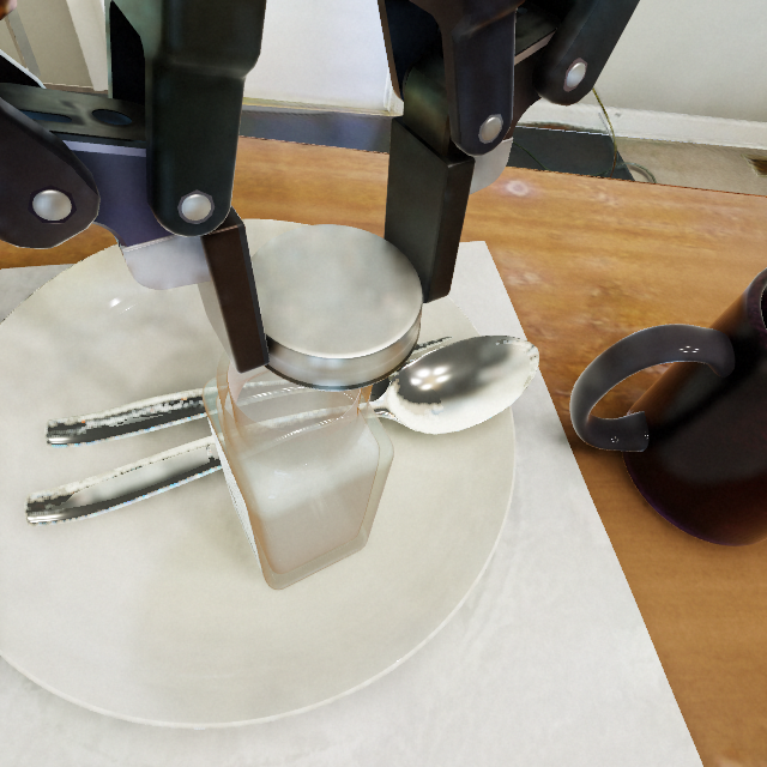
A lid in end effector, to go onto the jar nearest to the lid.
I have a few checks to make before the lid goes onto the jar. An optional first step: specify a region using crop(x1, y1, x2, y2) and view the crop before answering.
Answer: crop(180, 180, 530, 530)
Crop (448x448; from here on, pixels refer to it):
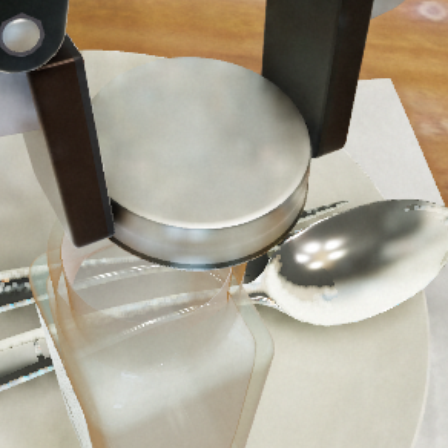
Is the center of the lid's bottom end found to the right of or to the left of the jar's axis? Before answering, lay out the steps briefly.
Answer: Bottom at [195, 175], jar at [149, 246]
Gap along the axis ≈ 6.3 mm
Pushed straight on, it lands at [193, 196]
Its miss has a component of 43.6 px to the right
Scale that way ≈ 5.19 px/mm
Offset = 43.6 / 5.19 = 8.4 mm
Answer: right
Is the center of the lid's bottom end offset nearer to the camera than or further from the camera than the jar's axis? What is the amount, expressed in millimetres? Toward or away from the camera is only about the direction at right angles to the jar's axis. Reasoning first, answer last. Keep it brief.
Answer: Bottom at [195, 175], jar at [149, 246]
Gap along the axis ≈ 6.3 mm
Pushed straight on, it lands at [193, 196]
Its miss has a component of 51.7 px further from the camera
Scale that way ≈ 4.16 px/mm
Offset = 51.7 / 4.16 = 12.4 mm
Answer: further, 12.4 mm
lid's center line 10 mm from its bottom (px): [197, 140]
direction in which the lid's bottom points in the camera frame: [-0.12, 0.54, 0.83]
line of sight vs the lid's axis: 40°
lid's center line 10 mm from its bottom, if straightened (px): [197, 140]
